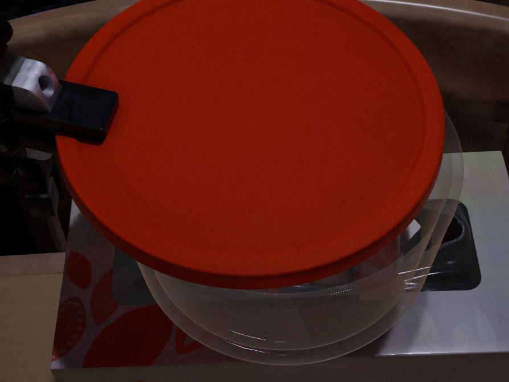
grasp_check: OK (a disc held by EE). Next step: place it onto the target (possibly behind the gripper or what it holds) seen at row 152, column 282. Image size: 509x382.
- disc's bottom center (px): [249, 122]
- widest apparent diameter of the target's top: 358 px
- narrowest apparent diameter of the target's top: 265 px
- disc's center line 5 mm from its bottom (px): [249, 114]
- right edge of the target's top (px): [462, 146]
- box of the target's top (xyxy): [106, 36, 464, 301]
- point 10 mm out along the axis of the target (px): [282, 136]
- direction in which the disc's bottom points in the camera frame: [0.01, 0.55, 0.83]
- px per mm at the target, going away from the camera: 1.7
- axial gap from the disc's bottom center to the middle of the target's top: 16.9 mm
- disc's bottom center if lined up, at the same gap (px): [282, 124]
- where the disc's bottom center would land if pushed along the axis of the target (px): [250, 149]

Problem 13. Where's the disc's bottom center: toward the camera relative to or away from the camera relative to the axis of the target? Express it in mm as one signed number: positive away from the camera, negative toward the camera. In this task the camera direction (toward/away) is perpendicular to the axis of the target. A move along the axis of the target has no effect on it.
2.3

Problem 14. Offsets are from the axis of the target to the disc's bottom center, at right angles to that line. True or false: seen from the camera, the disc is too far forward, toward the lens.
False

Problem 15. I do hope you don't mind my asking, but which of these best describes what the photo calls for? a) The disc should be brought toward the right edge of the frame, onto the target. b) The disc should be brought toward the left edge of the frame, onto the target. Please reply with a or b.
a

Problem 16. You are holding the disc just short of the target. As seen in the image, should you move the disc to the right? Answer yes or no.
Yes

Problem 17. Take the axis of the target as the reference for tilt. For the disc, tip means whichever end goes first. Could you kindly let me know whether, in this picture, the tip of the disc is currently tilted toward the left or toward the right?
The tip is tilted toward the left.

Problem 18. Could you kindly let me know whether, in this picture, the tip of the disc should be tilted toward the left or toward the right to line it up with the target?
The tip should be tilted toward the right.

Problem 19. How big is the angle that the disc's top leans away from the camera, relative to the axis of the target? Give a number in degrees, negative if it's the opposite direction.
-5
